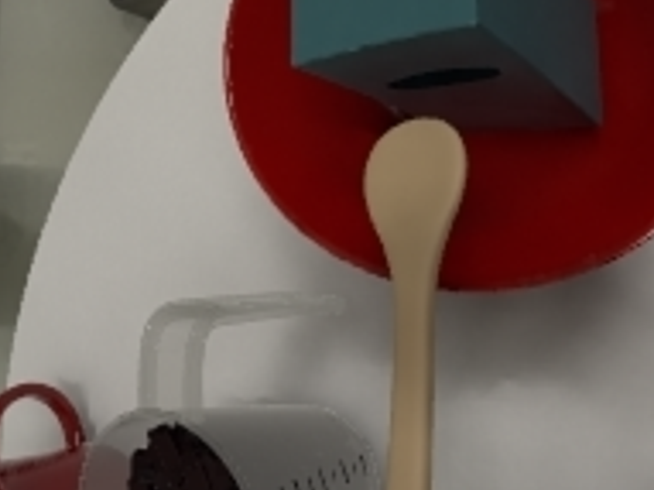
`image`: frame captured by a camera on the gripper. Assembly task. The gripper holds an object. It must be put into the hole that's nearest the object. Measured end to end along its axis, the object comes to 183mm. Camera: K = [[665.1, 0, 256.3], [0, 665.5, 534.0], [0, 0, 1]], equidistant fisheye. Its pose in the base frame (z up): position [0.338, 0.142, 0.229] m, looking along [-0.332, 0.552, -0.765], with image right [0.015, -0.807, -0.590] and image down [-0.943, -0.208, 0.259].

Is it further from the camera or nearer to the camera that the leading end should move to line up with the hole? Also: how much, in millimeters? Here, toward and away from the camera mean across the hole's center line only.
Hard to tell from this view: probably between 5.0 mm nearer and 7.0 mm further. A closer look or another angle would help.
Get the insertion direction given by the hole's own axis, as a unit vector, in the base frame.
[1.00, 0.00, 0.00]
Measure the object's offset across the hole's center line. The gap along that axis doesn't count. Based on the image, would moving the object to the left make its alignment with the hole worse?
Yes
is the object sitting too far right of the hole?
no
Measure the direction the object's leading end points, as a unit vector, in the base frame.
[0.98, 0.11, -0.19]
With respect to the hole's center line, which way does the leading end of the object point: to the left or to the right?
Left
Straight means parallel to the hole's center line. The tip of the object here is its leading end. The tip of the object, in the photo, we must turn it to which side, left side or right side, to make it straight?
right
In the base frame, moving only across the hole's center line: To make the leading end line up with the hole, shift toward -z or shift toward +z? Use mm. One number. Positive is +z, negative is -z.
-7.9
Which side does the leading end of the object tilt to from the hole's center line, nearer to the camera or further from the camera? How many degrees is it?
Further, 13°
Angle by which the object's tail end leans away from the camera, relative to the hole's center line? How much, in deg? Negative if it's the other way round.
-13
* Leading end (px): (412, 122)
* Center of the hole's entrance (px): (441, 78)
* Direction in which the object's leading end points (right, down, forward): [0.04, -0.99, -0.12]
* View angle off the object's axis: 61°
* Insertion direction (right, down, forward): [0.02, -0.94, -0.33]
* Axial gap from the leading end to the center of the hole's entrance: 15.1 mm
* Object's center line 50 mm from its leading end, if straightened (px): (408, 312)
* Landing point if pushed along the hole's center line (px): (411, 70)
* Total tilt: 13°
